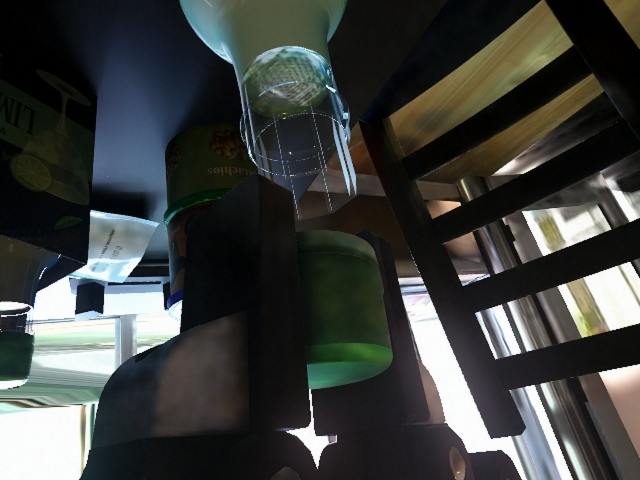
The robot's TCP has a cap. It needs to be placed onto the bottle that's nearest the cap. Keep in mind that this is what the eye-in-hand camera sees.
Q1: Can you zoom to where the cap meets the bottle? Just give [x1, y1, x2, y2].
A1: [110, 100, 460, 450]
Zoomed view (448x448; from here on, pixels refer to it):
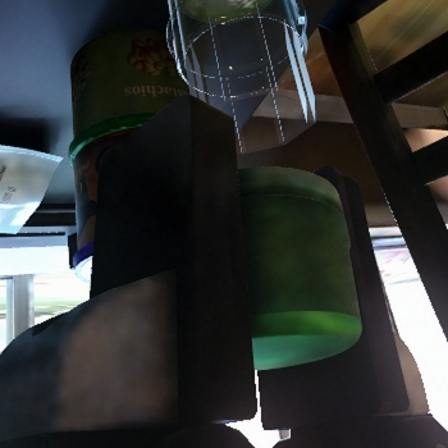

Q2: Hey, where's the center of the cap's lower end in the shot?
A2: [253, 210]

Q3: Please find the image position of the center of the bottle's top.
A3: [257, 124]

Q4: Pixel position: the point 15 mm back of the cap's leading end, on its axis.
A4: [264, 311]

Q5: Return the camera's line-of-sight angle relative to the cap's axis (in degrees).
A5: 64

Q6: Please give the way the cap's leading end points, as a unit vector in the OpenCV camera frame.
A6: [-0.11, -0.86, 0.49]

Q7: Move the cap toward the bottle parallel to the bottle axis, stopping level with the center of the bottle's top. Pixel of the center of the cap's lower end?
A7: [235, 121]

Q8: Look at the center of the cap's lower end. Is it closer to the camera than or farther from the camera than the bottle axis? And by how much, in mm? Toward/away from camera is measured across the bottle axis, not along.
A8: 2.3 mm closer

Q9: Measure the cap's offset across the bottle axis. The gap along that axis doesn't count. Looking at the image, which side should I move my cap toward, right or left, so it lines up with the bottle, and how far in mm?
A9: Right, 3.4 mm

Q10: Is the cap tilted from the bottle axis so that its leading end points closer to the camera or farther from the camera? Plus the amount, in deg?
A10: 6 degrees farther

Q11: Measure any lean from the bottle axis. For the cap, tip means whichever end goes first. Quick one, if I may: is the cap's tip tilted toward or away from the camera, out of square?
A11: Away

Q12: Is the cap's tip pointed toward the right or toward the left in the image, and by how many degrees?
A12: Toward the right, 4°

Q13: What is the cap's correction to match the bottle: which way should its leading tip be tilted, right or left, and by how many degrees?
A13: Left, 4 degrees
